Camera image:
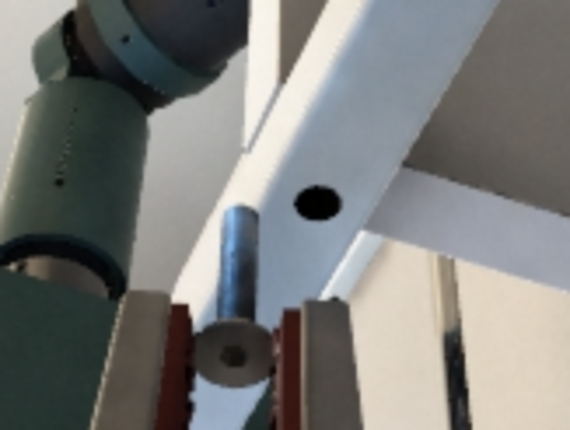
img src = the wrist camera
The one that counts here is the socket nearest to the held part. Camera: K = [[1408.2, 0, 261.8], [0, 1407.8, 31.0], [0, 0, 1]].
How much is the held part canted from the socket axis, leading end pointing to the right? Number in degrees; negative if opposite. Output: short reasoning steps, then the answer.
Leading end at (240, 216)
20 mm back along its center line: (235, 322)
If it were straight, that would be at (234, 331)
The difference has a component of 1.3 px to the right
At about 8.53 px/mm, that's 1.3 / 8.53 = 0.2 mm
Its back end leans asin(0.2 / 20) = 1° that way, so its leading end points to the left
=> -1
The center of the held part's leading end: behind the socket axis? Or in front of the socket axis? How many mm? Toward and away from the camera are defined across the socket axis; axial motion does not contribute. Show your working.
Leading end at (240, 216), socket at (318, 203)
Gap along the axis ≈ 5.1 mm
Pushed straight in, it lands at (242, 189)
Its miss has a component of 12.1 px toward the viewer
Scale that way ≈ 5.7 px/mm
Offset = 12.1 / 5.7 = 2.1 mm
=> in front, 2.1 mm
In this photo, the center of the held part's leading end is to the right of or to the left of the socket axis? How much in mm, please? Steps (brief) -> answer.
Leading end at (240, 216), socket at (318, 203)
Gap along the axis ≈ 5.1 mm
Pushed straight in, it lands at (242, 189)
Its miss has a component of 76.2 px to the left
Scale that way ≈ 7.54 px/mm
Offset = 76.2 / 7.54 = 10.1 mm
=> left, 10.1 mm
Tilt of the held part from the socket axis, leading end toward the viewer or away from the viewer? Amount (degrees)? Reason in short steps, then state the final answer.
If it were straight, the held part would be seen about 42° from end-on
It's seen about 38° from end-on
Its back end leans 42 - 38 = 4° toward the viewer, so its leading end points away from the viewer
=> away, 4°
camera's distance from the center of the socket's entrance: 18.9 cm
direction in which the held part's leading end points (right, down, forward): [0.02, -0.51, 0.86]
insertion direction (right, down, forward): [0.02, -0.57, 0.82]
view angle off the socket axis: 42°
